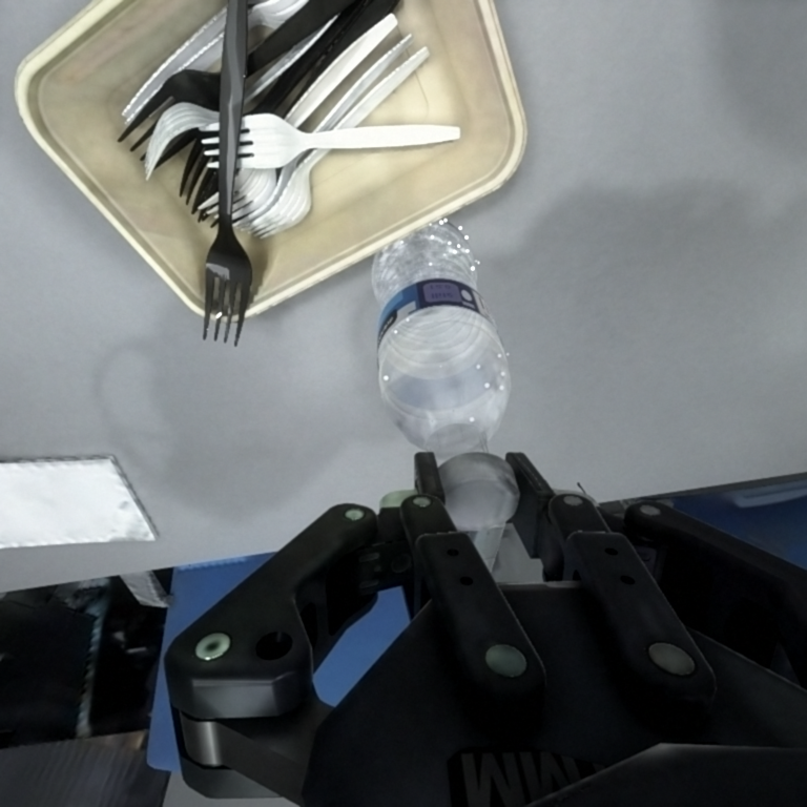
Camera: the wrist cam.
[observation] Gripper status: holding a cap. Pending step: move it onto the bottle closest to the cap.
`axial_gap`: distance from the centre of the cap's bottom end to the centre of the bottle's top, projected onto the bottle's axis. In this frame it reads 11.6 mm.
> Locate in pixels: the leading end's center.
[471, 479]
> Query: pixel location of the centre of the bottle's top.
[459, 462]
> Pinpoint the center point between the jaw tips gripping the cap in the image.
[467, 475]
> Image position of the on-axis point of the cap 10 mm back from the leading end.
[476, 501]
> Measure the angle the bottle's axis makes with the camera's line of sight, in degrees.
48
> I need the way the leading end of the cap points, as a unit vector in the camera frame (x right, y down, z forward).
[-0.03, -0.64, 0.77]
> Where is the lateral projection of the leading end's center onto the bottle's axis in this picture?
[464, 486]
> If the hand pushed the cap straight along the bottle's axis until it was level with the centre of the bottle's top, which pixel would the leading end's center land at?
[466, 455]
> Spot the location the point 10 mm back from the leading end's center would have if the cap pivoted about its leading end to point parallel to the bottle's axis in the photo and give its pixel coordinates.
[476, 502]
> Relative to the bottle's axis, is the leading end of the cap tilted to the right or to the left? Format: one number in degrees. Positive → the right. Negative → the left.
+1
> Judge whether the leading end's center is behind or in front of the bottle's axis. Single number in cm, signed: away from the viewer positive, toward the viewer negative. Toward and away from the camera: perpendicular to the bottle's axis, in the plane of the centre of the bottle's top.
-0.31
